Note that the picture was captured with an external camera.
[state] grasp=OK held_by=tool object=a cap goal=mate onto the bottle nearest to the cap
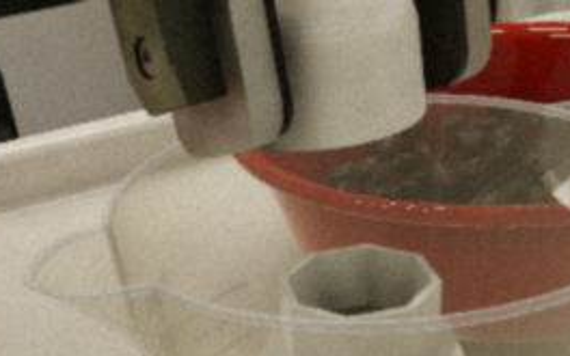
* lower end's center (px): [315, 112]
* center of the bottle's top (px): [357, 279]
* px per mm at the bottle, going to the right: 6.2
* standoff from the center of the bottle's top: 26 mm
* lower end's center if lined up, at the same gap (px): [355, 117]
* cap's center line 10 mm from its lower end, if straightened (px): [312, 41]
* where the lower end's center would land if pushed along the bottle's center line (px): [322, 271]

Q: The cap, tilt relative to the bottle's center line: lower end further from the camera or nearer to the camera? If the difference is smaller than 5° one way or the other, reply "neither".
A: neither

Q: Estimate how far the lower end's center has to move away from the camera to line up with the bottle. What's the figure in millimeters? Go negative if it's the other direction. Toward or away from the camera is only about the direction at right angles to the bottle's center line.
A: -4

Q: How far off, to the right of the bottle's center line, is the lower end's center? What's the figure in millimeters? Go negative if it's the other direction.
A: -6

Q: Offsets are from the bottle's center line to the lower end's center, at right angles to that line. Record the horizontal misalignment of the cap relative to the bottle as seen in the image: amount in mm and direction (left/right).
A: 6 mm left
